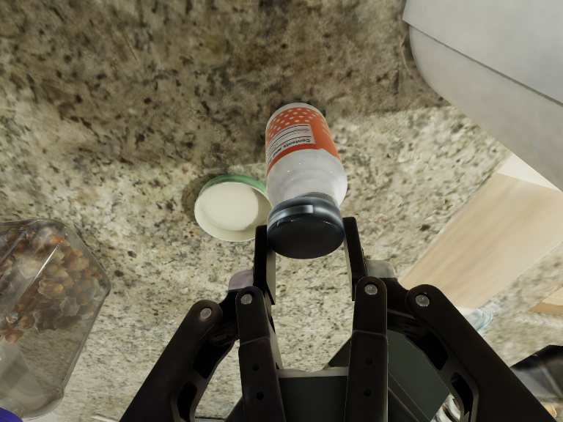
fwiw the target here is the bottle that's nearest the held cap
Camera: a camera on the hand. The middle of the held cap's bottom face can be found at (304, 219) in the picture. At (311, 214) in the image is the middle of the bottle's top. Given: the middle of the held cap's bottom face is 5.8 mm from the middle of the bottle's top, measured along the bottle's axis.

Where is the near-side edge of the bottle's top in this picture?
(308, 192)

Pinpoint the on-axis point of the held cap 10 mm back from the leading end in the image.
(305, 235)

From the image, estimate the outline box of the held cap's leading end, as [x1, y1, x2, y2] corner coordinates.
[267, 196, 341, 239]

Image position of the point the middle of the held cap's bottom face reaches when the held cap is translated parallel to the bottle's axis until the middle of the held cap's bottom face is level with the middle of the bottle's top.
(303, 212)

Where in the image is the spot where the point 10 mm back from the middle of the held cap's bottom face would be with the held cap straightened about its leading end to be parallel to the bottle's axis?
(306, 232)

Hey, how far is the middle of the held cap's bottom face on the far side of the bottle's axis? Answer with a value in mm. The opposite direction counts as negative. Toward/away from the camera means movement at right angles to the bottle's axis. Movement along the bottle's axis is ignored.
-2

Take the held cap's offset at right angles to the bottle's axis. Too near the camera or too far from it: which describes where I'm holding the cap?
Too near the camera.

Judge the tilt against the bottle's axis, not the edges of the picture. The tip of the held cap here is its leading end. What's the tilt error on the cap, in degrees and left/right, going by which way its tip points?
4° right

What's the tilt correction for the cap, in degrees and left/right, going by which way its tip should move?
4° left

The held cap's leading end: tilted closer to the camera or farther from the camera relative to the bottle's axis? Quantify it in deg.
12° closer
